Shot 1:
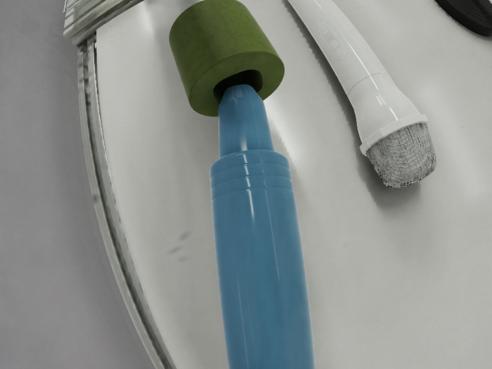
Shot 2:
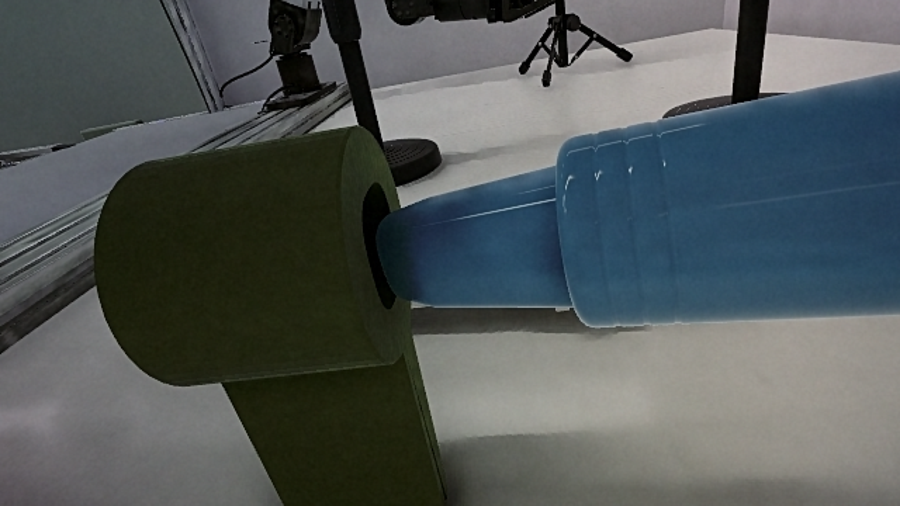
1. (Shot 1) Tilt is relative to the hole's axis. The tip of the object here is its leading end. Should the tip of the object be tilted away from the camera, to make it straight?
No
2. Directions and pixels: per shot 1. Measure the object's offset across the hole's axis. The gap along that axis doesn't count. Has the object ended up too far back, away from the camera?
Yes
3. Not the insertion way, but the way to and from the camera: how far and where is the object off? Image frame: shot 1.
2.5 mm too far from the camera
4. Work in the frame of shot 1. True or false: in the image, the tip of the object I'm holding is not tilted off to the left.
True
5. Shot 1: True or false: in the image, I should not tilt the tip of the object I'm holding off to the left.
False
